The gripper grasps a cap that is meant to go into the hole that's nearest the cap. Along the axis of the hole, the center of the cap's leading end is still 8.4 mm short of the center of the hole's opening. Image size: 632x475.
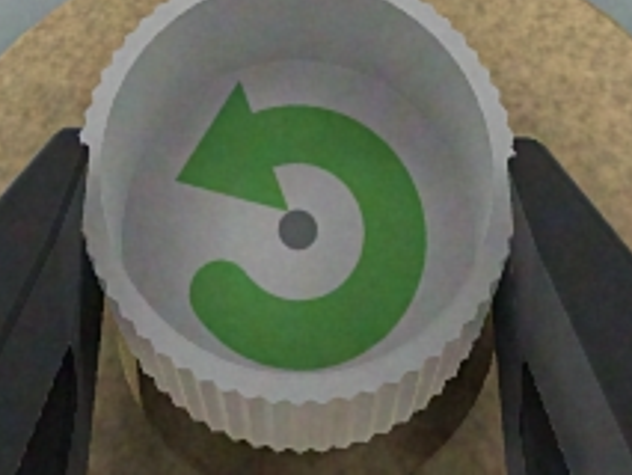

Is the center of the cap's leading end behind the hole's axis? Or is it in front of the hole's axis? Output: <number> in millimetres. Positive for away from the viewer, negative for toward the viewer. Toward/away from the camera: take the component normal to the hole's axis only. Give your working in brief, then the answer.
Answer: Lower end at (297, 237), hole at (304, 288)
Gap along the axis ≈ 8.4 mm
Pushed straight in, it lands at (307, 285)
Its miss has a component of 2.5 px away from the viewer
Scale that way ≈ 11.94 px/mm
Offset = 2.5 / 11.94 = 0.2 mm
Answer: 0.2
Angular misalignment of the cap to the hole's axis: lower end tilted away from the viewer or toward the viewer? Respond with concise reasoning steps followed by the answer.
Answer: If it were straight, the cap would be seen about 27° from end-on
It's seen about 18° from end-on
Its upper end leans 27 - 18 = 9° toward the viewer, so its lower end points away from the viewer
Answer: Away
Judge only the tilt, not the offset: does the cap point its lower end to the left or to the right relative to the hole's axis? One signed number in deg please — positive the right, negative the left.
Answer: -3
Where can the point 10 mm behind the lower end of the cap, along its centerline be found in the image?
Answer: (296, 192)
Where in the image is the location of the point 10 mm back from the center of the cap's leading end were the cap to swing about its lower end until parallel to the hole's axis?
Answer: (283, 174)
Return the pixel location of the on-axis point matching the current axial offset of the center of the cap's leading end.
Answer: (294, 240)
